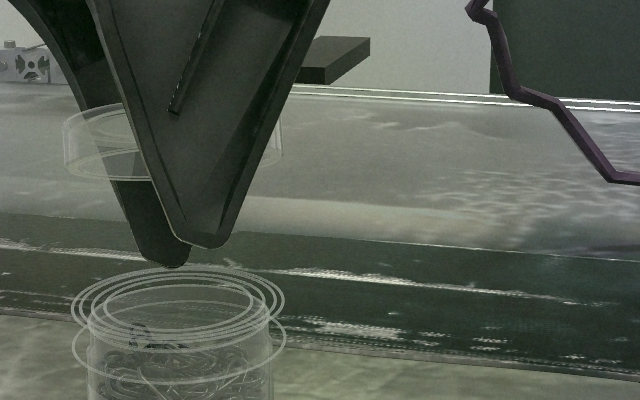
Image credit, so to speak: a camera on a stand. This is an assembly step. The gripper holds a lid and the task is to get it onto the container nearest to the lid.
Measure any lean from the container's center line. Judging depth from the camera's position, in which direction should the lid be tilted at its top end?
Toward the camera's position
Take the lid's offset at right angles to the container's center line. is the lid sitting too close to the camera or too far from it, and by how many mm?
too close to the camera, 2.1 mm
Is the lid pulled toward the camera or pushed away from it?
pulled
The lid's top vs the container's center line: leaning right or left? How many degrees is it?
Left, 2 degrees
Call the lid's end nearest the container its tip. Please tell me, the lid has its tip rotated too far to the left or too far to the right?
Too far to the right.
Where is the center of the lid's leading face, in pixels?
(175, 164)
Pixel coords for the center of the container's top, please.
(178, 300)
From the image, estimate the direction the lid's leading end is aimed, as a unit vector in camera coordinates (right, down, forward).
[0.08, 0.99, -0.12]
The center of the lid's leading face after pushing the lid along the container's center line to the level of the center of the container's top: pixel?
(180, 302)
